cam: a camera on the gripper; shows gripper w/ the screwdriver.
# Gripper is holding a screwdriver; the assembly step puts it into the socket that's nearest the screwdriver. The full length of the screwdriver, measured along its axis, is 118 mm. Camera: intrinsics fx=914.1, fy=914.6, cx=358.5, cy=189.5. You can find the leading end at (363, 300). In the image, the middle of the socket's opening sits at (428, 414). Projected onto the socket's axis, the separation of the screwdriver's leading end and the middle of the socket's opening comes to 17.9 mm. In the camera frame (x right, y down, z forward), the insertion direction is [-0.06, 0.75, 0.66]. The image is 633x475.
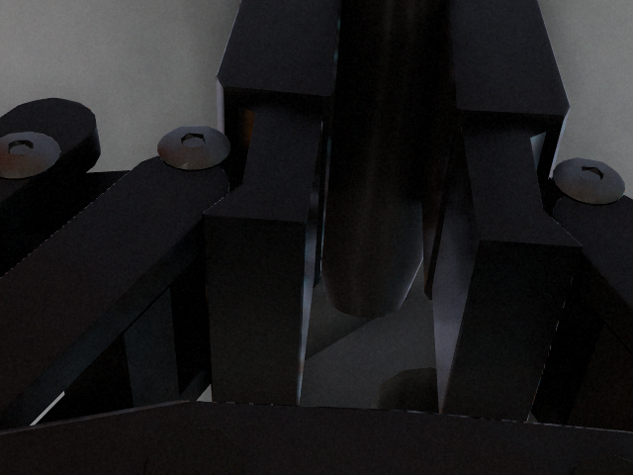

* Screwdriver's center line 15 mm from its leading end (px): (377, 167)
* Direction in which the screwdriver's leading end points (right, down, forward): [-0.08, 0.86, 0.51]
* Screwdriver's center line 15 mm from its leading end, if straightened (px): (374, 185)
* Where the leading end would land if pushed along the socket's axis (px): (354, 408)

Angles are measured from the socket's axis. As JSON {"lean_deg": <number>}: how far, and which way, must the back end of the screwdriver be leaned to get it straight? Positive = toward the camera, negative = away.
{"lean_deg": 11}

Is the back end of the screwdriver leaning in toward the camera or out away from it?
away

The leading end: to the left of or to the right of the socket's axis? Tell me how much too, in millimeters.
8.2 mm left

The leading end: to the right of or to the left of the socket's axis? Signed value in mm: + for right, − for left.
-8.2
